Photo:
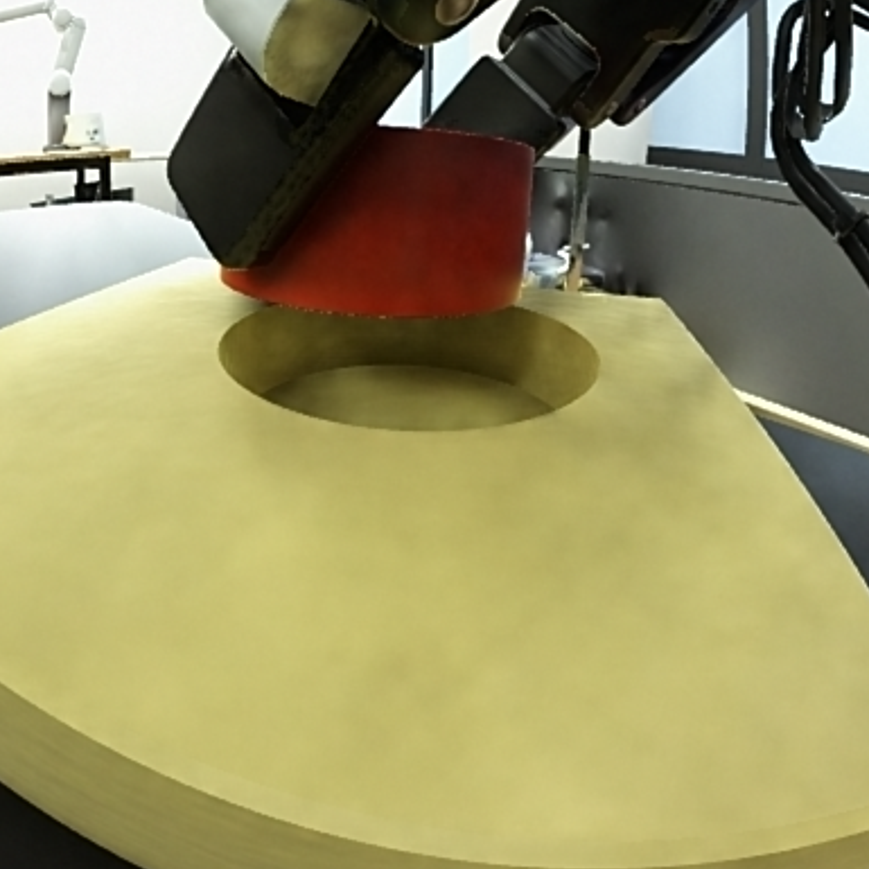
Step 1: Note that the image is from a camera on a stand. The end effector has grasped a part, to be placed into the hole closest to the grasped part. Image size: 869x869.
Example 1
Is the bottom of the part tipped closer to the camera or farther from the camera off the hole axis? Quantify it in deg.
Closer, 3°
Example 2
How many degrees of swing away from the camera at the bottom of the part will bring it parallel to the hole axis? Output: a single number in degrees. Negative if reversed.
3
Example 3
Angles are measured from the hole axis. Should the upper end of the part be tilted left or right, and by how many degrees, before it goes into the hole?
Left, 2 degrees
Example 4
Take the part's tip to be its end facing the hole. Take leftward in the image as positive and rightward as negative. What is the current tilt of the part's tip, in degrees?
2°
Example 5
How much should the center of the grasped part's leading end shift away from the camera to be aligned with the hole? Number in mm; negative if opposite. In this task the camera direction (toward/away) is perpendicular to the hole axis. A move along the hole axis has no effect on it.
-20
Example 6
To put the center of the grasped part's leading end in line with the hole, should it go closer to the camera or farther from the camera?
Closer
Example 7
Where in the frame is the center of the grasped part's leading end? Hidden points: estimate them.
(370, 279)
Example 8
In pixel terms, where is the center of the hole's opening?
(410, 339)
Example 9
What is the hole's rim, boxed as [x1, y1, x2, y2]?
[217, 291, 600, 431]
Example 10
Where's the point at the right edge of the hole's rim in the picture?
(590, 342)
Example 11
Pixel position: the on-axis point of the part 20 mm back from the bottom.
(378, 163)
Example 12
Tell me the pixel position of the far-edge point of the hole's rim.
(406, 290)
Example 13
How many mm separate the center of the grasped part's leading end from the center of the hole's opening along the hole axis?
3 mm
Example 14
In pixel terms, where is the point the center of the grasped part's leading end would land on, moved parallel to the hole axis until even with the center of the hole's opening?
(370, 298)
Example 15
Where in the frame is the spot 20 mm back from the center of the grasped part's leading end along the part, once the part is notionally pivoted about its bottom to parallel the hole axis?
(373, 162)
